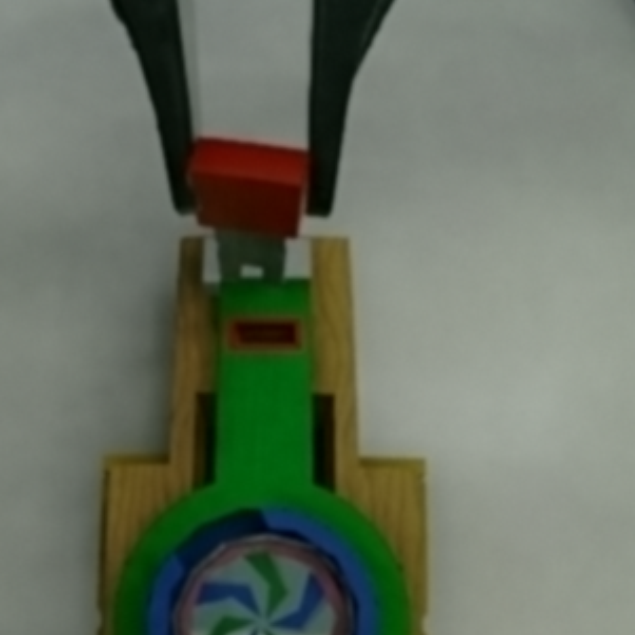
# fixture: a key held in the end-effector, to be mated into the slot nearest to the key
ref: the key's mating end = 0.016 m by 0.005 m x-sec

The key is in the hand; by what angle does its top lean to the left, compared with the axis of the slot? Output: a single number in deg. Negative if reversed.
0

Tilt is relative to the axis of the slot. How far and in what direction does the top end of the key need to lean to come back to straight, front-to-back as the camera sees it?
3° away from the camera

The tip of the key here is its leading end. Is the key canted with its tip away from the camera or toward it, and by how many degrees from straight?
Tip away from the camera, 3°

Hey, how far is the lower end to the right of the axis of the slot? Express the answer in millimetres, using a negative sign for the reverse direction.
-2.8

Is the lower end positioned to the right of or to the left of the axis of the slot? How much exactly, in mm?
left, 2.8 mm

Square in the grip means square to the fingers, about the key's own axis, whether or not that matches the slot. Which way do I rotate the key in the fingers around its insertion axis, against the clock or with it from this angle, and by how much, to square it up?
Against the clock, 10°

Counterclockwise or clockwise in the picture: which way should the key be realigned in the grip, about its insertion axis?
counterclockwise

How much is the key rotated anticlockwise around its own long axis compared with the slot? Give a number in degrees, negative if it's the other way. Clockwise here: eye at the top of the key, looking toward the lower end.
-10

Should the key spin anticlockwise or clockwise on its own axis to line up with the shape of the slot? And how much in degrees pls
anticlockwise, 10°

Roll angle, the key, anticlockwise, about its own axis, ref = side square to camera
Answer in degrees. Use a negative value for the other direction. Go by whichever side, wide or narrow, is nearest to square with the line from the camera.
-12
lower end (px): [253, 281]
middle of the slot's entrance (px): [264, 333]
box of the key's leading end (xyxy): [224, 271, 282, 291]
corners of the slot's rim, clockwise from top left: [235, 324], [293, 324], [294, 343], [235, 343]
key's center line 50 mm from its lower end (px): [249, 164]
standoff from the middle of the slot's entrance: 32.3 mm
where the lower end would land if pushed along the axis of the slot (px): [255, 333]
